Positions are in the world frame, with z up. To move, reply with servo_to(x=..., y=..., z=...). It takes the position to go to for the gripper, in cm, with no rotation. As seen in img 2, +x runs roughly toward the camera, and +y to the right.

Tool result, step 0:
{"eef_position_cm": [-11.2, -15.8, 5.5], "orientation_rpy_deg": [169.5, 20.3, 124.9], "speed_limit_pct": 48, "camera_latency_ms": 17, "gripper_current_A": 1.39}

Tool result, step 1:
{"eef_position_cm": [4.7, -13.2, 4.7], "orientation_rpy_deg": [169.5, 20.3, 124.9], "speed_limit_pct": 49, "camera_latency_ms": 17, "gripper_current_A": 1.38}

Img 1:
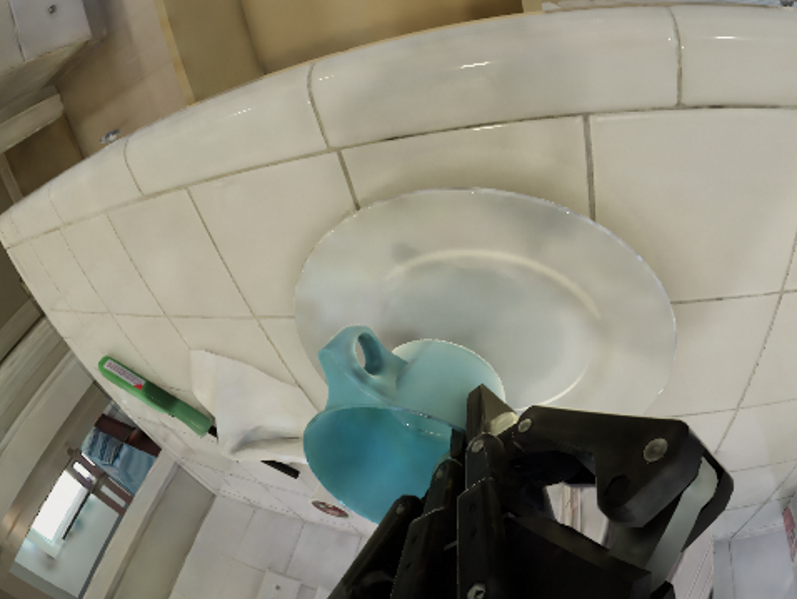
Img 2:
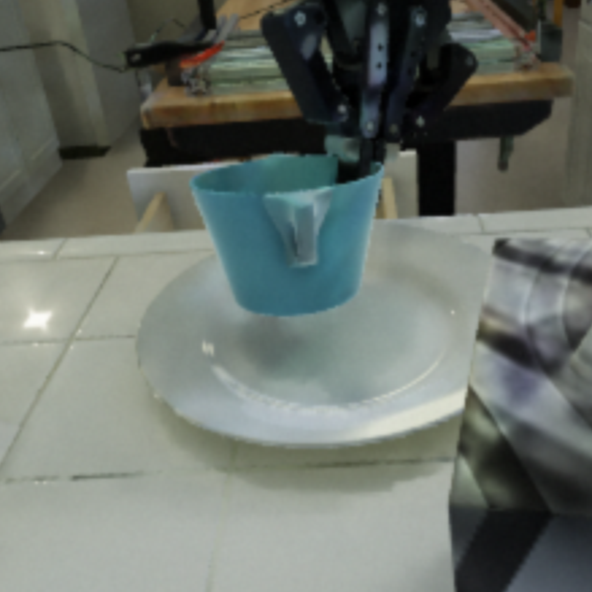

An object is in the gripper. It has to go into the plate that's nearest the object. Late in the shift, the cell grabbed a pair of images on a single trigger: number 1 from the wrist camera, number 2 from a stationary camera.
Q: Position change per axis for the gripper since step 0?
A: [15.9, 2.6, -0.8]
